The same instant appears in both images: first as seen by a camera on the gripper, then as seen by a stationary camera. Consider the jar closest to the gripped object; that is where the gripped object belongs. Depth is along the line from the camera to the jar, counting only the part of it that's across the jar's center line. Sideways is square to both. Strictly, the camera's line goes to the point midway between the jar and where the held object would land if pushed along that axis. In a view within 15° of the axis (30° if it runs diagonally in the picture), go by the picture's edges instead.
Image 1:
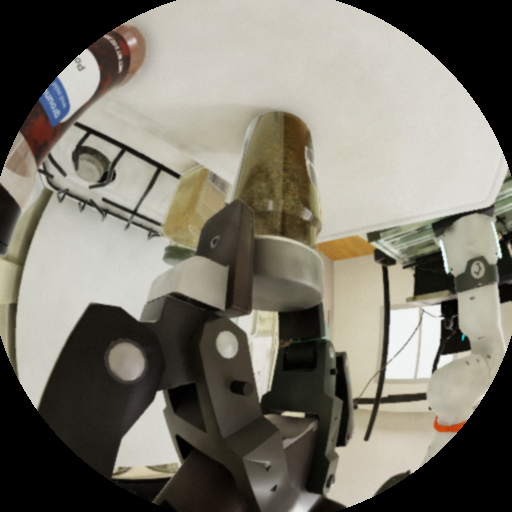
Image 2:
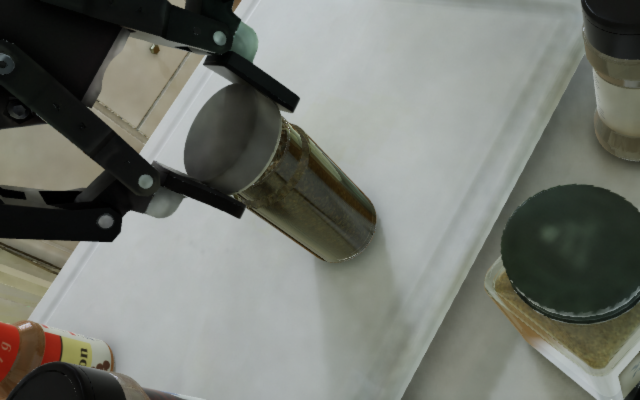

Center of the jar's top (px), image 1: (270, 255)
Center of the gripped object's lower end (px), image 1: (267, 267)
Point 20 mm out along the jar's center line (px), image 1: (266, 302)
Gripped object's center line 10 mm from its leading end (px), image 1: (265, 290)
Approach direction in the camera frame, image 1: [0.10, -0.94, 0.33]
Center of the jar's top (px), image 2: (251, 149)
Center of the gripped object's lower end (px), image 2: (242, 145)
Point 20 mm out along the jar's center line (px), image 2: (222, 124)
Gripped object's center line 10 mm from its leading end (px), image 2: (224, 135)
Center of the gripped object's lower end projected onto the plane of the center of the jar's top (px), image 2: (250, 152)
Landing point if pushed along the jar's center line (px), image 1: (269, 254)
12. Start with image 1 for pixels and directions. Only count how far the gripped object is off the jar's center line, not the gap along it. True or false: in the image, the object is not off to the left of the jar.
False
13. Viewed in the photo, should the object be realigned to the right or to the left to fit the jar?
Right
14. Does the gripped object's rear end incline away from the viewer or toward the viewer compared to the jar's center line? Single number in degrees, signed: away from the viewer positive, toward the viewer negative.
-10
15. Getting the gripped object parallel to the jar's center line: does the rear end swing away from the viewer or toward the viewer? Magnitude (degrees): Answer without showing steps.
Away, 10°
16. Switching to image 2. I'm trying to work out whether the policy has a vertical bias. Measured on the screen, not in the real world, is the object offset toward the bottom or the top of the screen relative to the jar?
Bottom
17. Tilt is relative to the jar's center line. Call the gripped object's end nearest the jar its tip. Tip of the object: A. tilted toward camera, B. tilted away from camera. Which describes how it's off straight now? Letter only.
A
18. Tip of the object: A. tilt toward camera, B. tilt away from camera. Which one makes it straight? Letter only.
B
